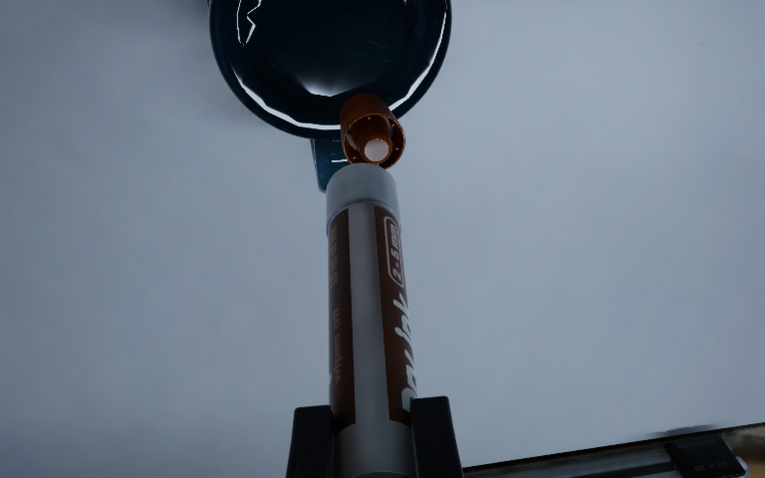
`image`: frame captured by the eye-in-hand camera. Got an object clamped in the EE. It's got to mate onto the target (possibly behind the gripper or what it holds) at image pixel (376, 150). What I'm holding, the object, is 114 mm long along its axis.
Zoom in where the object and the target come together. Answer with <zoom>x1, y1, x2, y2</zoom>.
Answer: <zoom>240, 70, 440, 270</zoom>
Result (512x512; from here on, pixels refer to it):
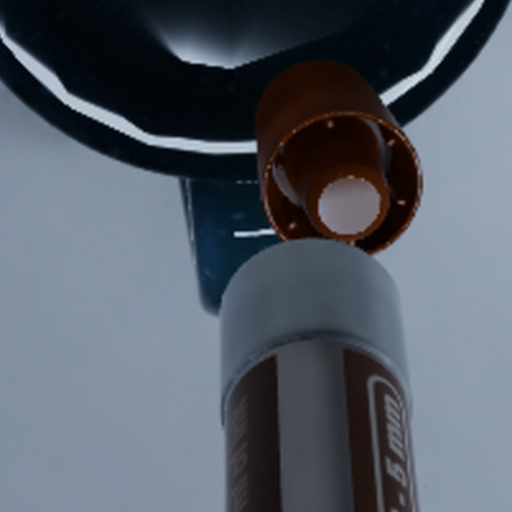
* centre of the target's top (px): (348, 206)
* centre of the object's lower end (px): (311, 312)
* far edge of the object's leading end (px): (335, 382)
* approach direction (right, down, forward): [-0.13, -0.45, 0.88]
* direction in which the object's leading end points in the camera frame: [-0.05, -0.62, 0.78]
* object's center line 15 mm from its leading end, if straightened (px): (329, 378)
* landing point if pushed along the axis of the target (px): (285, 217)
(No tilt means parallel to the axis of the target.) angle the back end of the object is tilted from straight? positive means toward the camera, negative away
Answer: -10°
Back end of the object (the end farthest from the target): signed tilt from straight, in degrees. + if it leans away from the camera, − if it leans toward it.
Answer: 10°
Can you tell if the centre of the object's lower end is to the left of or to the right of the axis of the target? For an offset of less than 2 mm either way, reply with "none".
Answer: left
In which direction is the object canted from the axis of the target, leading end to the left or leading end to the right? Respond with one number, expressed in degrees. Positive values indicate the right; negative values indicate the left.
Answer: 7
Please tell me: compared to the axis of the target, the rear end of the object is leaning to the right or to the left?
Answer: left
